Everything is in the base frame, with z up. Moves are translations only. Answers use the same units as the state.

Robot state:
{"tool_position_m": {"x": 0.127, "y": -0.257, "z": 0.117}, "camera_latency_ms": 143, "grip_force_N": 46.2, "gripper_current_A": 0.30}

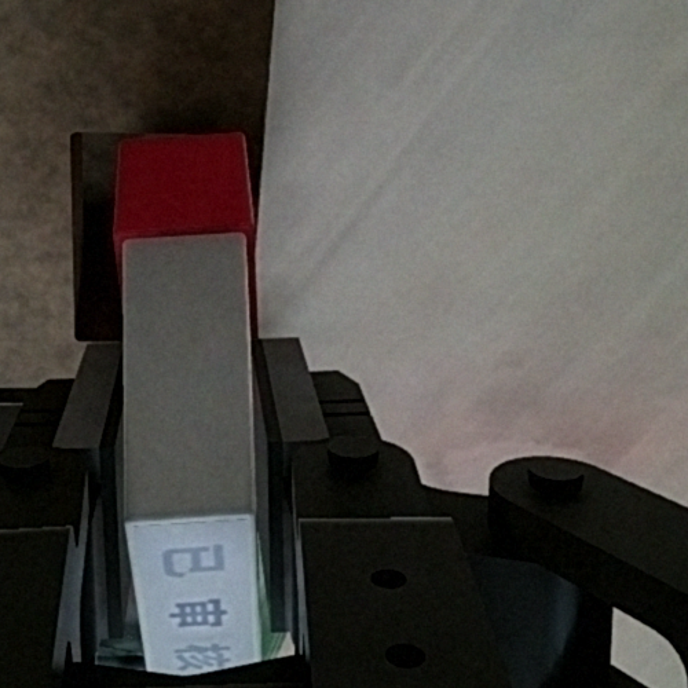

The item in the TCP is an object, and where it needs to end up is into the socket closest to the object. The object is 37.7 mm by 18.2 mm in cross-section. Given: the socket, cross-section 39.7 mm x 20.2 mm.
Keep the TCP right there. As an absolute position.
{"x": 0.127, "y": -0.257, "z": 0.117}
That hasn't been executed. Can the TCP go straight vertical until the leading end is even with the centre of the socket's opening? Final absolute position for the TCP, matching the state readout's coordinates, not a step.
{"x": 0.127, "y": -0.257, "z": 0.112}
